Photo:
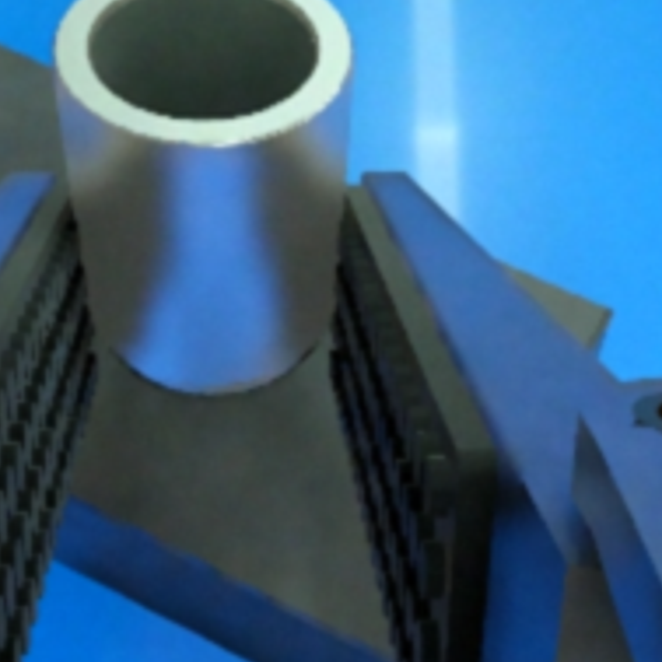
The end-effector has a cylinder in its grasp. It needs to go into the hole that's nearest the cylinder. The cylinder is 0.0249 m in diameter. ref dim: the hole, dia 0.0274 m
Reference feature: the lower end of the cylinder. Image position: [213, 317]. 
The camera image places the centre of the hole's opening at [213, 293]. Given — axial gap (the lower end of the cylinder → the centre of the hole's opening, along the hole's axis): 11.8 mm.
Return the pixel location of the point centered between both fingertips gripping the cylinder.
[212, 291]
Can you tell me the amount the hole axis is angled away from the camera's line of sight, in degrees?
36°
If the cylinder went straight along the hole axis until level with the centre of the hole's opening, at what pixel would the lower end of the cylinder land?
[222, 381]
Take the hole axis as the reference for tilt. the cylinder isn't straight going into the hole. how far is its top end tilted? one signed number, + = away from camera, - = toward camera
+9°
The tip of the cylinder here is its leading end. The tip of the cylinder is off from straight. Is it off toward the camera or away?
toward
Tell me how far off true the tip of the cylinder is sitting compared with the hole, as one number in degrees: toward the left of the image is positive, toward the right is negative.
4°
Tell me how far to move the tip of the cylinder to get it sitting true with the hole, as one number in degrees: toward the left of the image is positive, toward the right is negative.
-4°
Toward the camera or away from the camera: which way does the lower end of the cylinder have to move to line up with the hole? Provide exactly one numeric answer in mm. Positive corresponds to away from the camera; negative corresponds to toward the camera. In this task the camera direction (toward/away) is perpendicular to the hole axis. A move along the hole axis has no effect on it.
11.7
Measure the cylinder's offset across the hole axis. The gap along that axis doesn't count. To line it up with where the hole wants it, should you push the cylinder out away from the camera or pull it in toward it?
Push out
